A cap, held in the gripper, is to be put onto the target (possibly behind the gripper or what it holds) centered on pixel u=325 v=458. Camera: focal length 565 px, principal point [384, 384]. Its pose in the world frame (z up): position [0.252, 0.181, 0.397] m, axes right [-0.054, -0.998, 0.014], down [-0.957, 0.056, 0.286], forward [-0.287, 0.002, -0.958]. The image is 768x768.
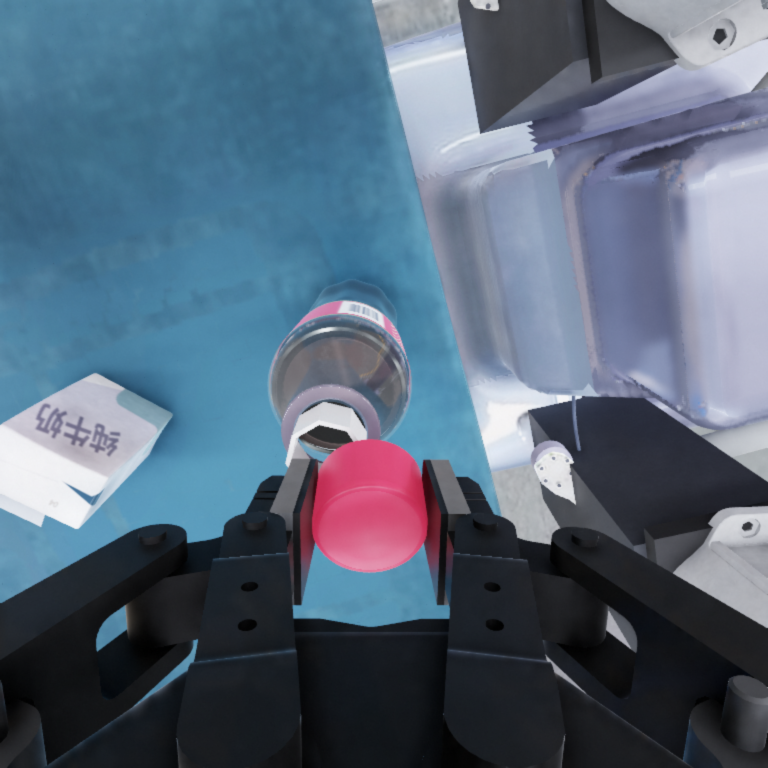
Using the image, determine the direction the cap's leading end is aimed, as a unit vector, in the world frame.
[0.17, 0.00, -0.98]
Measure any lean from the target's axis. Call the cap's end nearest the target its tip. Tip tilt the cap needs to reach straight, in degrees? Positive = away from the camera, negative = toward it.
+10°
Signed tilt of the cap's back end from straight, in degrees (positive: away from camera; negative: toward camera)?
+10°
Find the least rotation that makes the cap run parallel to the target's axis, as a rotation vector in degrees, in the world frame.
[0, 10, 0]
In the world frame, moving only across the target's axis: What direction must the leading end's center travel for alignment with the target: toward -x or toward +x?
+x
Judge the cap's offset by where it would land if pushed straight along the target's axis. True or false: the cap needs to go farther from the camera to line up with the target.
False
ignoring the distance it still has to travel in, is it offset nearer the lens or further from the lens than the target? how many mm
further from the lens, 0.9 mm
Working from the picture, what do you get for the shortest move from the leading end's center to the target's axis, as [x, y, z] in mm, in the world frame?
[3.3, 13.5, 0.0]
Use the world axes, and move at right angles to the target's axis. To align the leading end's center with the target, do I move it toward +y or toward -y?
+y
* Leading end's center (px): [369, 483]
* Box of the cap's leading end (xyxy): [317, 439, 421, 524]
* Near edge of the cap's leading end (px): [376, 439]
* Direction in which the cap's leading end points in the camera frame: [-0.03, -0.45, 0.89]
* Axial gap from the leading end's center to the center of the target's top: 0.0125 m
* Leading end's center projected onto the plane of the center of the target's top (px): [370, 465]
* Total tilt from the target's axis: 10°
